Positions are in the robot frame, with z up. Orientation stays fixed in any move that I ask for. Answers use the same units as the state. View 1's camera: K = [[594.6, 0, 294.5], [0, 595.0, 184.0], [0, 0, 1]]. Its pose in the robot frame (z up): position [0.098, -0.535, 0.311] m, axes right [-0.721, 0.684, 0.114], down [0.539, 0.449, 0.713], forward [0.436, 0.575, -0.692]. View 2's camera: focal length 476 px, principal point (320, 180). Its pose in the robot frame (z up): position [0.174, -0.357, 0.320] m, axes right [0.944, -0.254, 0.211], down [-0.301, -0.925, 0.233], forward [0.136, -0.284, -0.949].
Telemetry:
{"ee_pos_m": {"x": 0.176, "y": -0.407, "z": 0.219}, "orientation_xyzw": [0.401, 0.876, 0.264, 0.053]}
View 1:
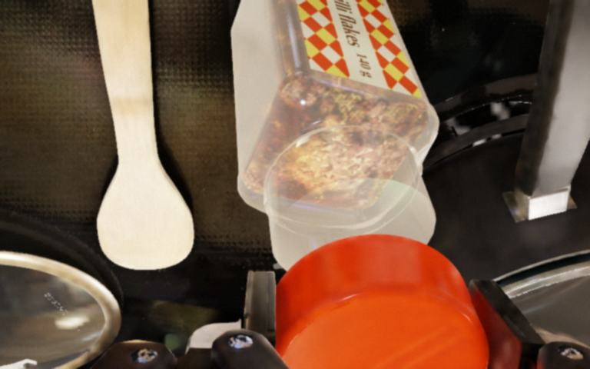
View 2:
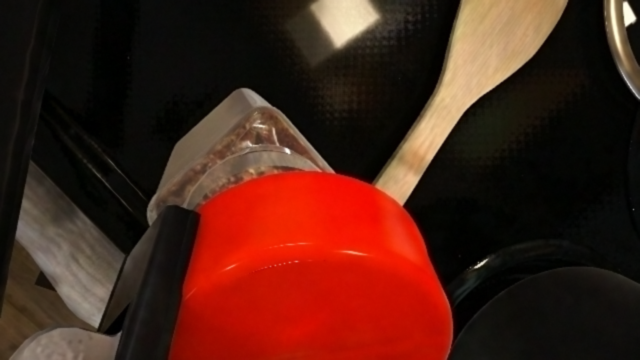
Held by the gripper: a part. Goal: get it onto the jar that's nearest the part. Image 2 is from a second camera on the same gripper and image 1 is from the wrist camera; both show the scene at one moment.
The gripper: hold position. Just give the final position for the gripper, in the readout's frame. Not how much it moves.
{"x": 0.176, "y": -0.407, "z": 0.219}
